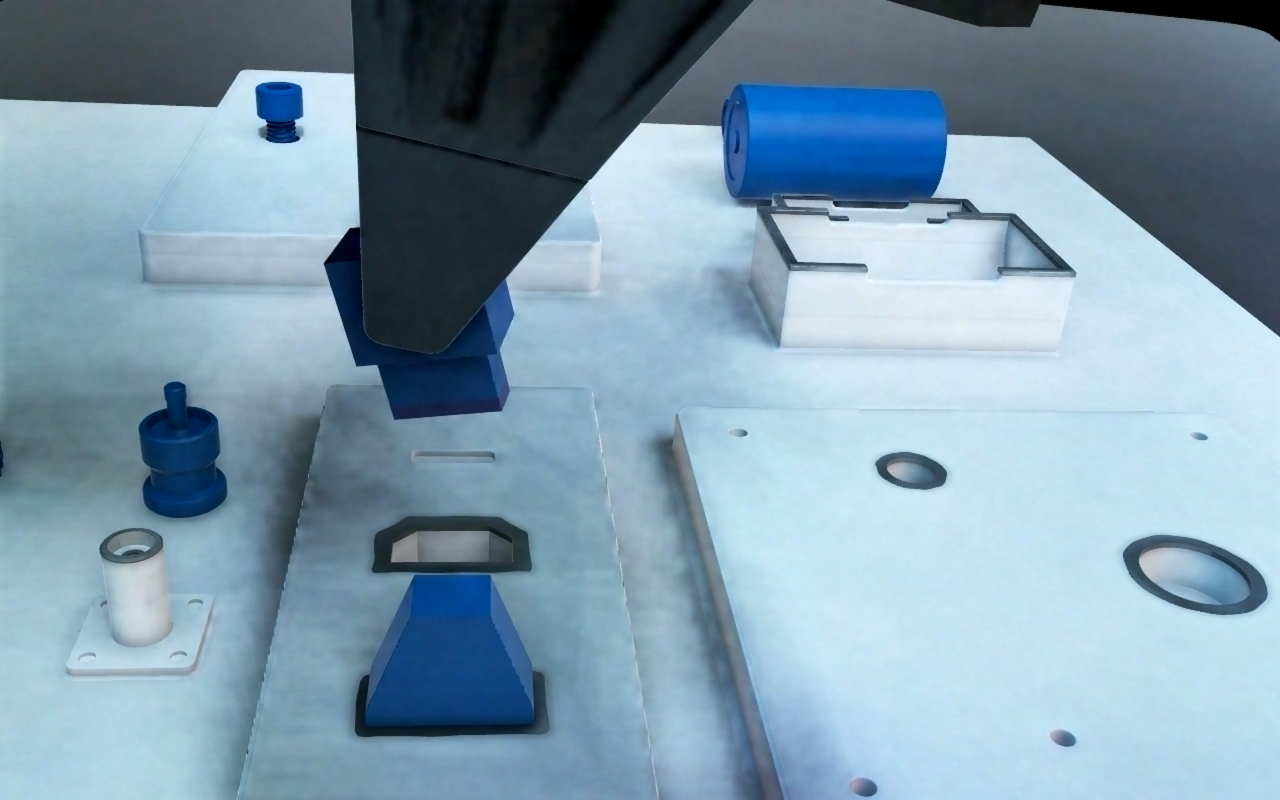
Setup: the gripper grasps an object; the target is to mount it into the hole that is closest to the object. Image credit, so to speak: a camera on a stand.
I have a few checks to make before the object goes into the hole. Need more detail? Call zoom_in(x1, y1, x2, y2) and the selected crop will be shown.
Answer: zoom_in(260, 300, 550, 590)
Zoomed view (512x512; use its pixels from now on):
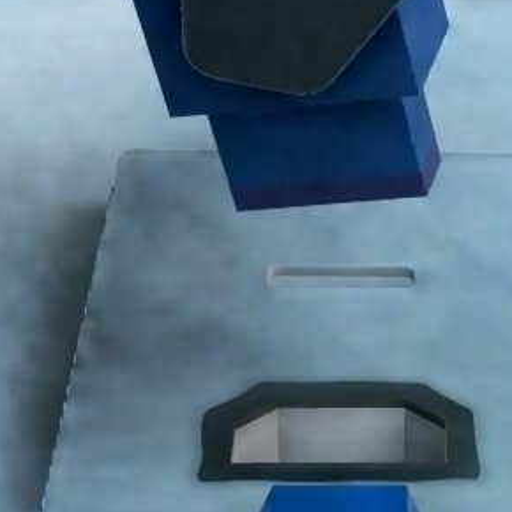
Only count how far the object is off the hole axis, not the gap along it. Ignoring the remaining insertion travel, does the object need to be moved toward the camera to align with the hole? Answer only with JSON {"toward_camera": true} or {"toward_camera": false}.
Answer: {"toward_camera": true}
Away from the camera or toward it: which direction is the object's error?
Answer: Away from the camera.
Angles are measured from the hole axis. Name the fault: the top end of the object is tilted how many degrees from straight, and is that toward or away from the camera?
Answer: 2 degrees toward the camera
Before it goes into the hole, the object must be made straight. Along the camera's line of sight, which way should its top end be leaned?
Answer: Away from the camera
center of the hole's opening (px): [340, 430]
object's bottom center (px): [342, 179]
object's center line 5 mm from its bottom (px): [327, 128]
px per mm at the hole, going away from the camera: 6.4
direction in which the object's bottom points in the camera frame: [0.17, 0.85, 0.50]
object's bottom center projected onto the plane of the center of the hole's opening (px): [341, 416]
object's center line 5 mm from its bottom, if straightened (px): [342, 126]
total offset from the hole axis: 2.1 mm
